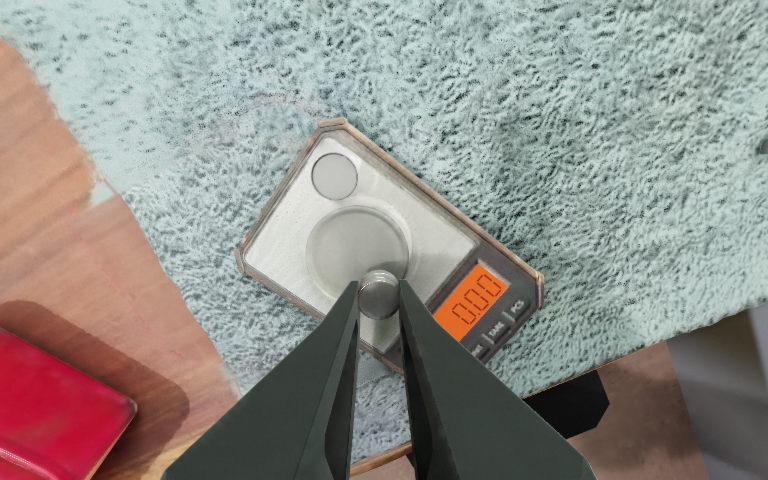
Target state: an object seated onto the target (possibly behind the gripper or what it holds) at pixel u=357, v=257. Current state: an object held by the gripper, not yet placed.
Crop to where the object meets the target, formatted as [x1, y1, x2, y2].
[230, 180, 520, 470]
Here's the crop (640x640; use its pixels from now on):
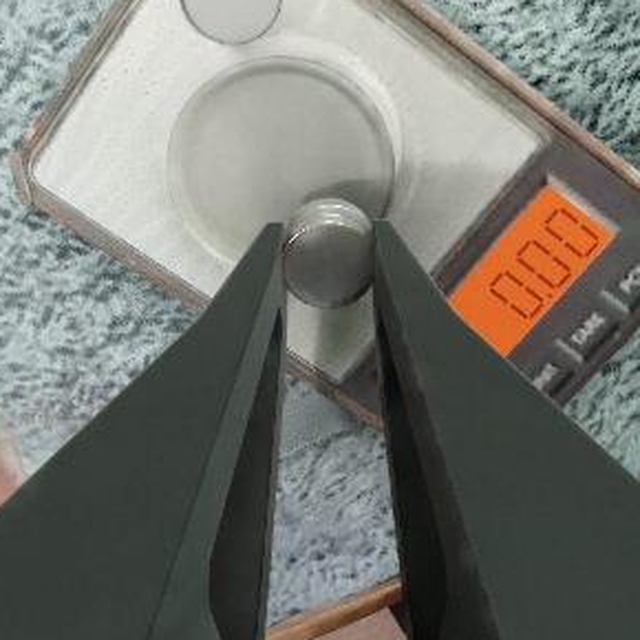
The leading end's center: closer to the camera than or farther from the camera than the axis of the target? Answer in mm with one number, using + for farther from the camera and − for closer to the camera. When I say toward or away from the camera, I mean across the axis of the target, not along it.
+9.1
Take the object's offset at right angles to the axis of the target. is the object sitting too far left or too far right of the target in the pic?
too far right
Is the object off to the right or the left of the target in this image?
The right
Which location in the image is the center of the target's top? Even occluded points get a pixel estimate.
[280, 171]
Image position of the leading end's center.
[329, 238]
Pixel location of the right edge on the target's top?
[394, 187]
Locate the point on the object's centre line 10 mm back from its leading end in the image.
[328, 264]
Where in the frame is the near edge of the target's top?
[296, 57]
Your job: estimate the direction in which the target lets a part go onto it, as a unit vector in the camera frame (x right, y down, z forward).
[-0.01, -0.22, 0.98]
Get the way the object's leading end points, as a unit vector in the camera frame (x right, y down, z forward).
[-0.01, -0.28, 0.96]
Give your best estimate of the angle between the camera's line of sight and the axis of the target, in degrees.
17
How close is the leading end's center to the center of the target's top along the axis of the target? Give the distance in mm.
8.9 mm
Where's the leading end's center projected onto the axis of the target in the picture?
[276, 185]
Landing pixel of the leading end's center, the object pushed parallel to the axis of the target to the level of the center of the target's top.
[329, 221]
